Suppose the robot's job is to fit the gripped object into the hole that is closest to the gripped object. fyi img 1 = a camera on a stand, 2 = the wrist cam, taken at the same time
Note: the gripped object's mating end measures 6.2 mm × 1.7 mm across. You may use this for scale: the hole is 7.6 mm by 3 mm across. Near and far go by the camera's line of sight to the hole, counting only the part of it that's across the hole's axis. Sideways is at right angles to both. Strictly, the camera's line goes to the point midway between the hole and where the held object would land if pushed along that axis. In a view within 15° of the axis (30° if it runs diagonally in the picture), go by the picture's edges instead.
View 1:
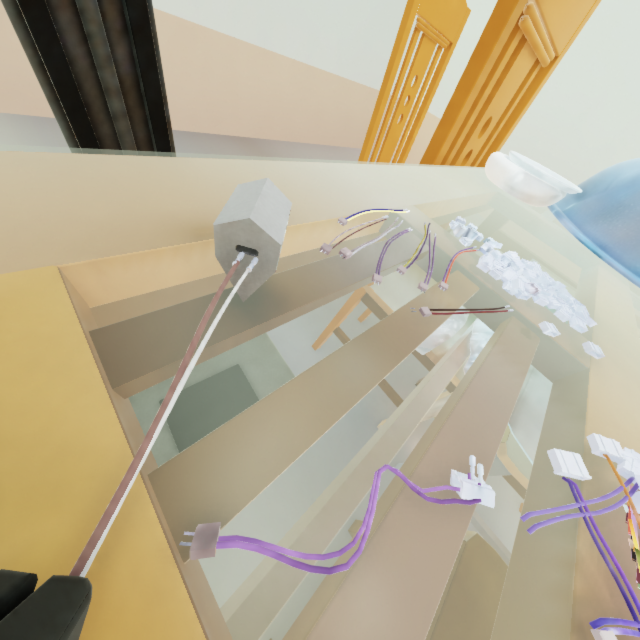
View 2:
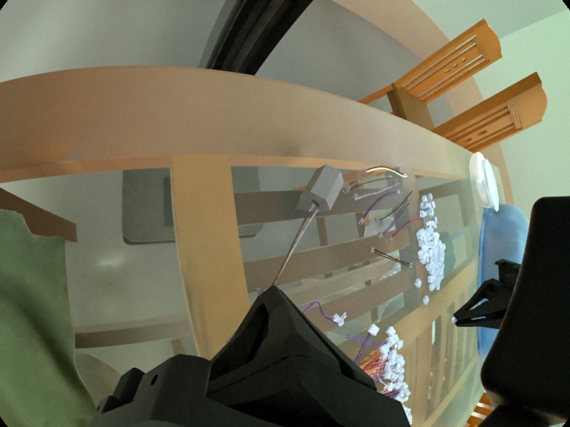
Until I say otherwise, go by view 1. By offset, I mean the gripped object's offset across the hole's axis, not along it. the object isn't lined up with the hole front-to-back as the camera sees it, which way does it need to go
back, away from the camera
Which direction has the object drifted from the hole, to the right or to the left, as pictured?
It has drifted to the right.
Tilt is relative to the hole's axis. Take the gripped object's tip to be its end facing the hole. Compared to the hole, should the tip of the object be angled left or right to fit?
Left.
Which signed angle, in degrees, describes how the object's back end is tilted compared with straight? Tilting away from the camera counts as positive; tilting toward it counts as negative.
-6°
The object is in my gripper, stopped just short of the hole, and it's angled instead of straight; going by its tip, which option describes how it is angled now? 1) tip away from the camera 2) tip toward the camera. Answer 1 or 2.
1
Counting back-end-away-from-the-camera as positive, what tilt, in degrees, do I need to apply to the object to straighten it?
6 degrees
